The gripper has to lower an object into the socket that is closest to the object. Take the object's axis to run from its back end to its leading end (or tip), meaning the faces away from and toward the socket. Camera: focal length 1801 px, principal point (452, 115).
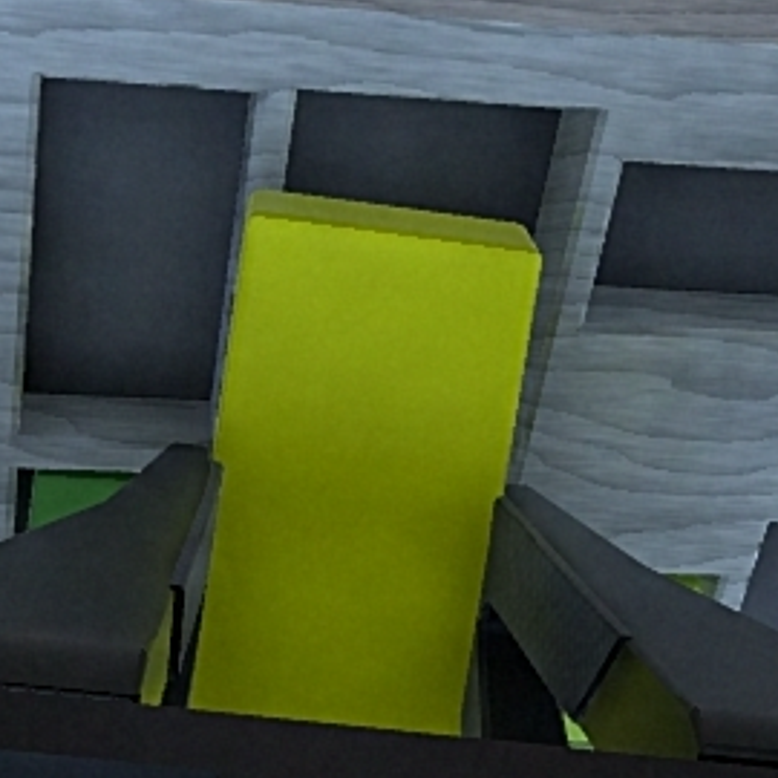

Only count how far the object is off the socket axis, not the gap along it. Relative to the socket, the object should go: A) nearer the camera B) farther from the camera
A

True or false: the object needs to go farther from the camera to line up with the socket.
False

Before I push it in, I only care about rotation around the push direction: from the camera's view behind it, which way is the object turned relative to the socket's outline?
Clockwise

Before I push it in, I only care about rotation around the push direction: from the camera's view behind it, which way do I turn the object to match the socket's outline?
Counterclockwise

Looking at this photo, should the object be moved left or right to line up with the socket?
It should be moved right.

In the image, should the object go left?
No

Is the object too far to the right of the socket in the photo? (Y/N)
N

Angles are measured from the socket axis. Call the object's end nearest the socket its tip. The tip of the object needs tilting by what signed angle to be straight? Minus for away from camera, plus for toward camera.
+22.1°

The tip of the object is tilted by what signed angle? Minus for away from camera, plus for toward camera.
-22.1°

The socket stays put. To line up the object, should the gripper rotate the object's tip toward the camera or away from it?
Rotate the tip 22.1° toward the camera.
